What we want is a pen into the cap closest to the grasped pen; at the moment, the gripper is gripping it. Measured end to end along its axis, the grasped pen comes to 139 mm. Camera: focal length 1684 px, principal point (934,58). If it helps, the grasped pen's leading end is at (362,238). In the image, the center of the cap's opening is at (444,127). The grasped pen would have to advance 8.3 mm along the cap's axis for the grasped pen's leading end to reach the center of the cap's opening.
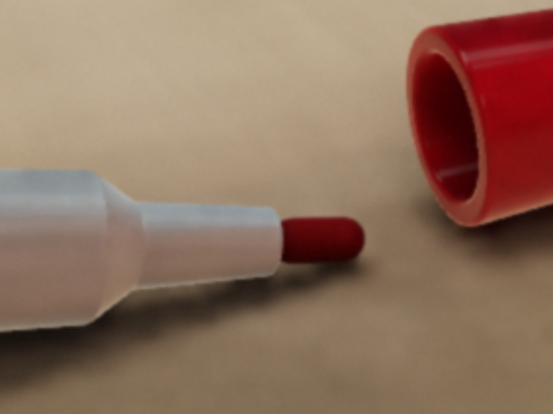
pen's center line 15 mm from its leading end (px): (161,244)
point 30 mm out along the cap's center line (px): (42,216)
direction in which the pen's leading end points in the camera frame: [0.77, 0.04, 0.64]
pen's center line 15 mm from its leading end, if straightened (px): (162,289)
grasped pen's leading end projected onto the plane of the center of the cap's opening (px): (462,213)
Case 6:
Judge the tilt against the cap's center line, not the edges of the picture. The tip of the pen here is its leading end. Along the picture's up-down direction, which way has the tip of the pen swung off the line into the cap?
Downward
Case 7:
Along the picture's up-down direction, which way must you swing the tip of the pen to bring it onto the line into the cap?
Upward
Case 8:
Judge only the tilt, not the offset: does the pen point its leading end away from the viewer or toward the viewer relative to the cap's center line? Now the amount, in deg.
5° away
